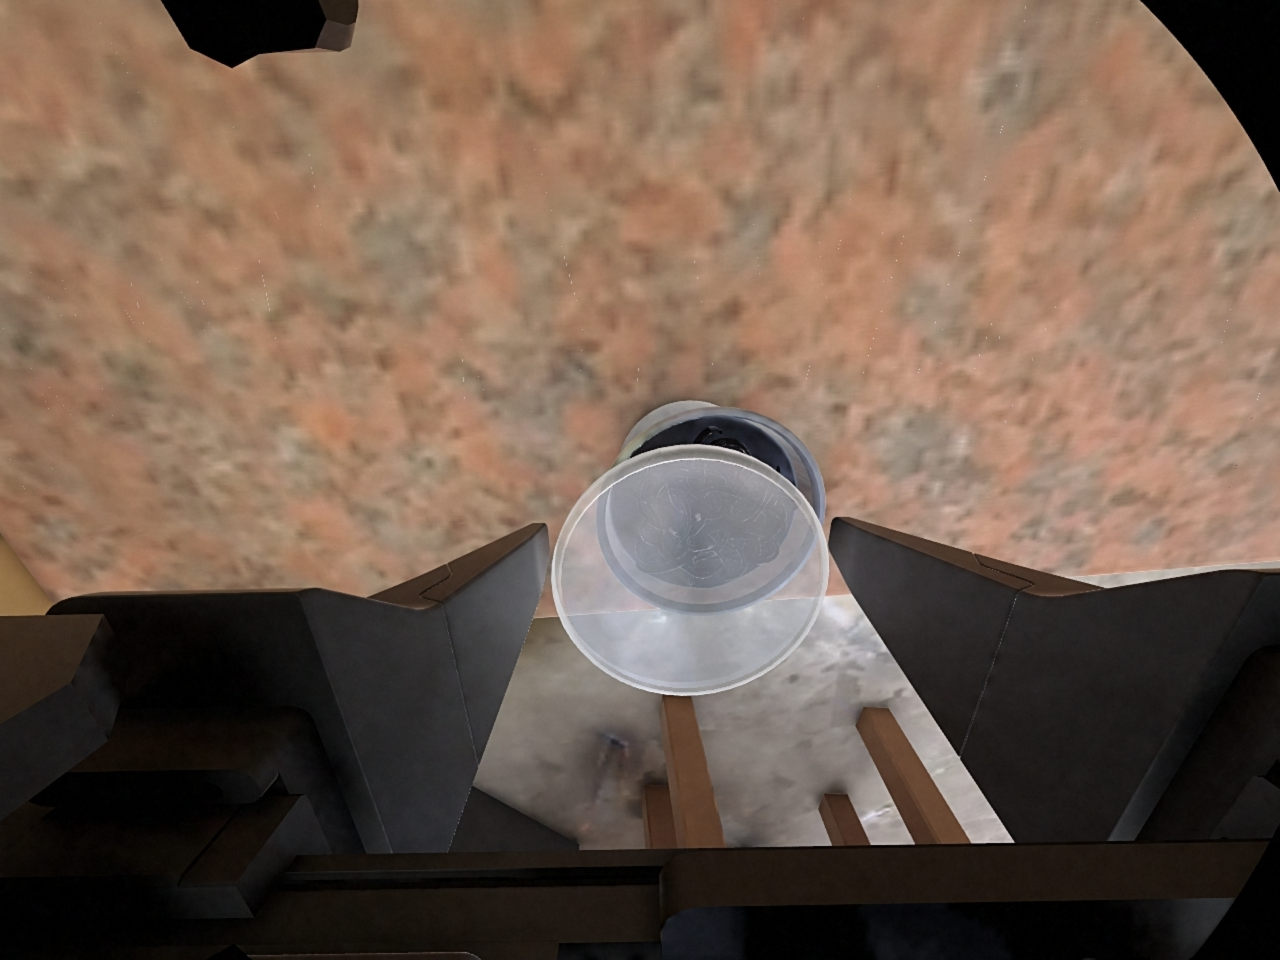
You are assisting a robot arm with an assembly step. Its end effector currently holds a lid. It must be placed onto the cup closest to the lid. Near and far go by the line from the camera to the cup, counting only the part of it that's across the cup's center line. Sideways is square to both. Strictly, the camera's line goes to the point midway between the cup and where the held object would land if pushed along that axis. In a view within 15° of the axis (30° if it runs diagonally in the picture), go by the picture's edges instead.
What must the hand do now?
Swing the lid's rear end 4 degrees further from the camera, pivoting on its leading end. Shift the lid 12.8 mm to the right and 5.0 mm nearer to the camera. Then slide it straight on.

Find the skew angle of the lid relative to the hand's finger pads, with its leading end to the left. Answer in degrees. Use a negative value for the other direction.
0

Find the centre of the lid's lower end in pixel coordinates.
(687, 574)

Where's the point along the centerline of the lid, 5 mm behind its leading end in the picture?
(690, 583)

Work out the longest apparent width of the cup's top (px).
235

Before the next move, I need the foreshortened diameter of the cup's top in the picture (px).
205

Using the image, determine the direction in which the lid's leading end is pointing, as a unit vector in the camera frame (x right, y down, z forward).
[-0.01, -0.29, 0.96]

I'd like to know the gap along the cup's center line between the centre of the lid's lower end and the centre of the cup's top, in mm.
16.5

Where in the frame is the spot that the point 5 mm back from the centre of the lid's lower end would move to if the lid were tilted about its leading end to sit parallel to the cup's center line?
(690, 584)

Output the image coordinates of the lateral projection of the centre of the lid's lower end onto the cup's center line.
(723, 548)

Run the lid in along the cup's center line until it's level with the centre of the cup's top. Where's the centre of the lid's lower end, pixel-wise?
(680, 547)
